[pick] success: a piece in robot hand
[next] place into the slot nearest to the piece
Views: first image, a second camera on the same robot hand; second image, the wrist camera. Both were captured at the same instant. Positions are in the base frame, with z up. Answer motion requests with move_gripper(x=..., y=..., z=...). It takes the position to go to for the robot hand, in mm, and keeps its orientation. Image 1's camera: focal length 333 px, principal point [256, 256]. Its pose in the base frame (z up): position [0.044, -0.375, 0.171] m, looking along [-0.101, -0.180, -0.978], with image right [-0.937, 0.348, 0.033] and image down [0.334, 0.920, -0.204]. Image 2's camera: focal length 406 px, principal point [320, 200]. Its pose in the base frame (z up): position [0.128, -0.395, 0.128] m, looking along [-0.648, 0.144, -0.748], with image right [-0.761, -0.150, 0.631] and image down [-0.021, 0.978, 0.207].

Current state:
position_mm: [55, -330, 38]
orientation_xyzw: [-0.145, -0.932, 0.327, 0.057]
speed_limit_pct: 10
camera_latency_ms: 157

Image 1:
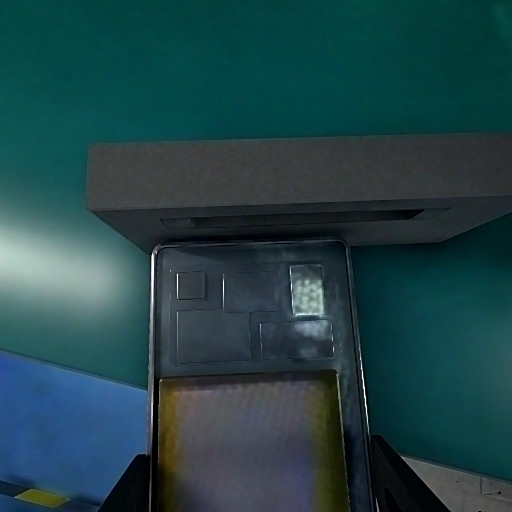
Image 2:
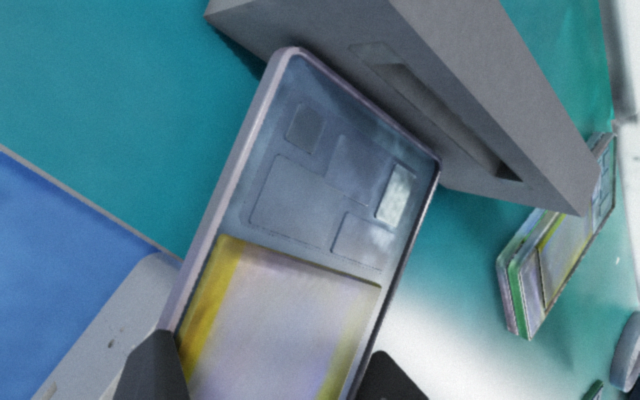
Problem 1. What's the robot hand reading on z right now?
38
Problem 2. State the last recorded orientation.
[-0.145, -0.932, 0.327, 0.057]
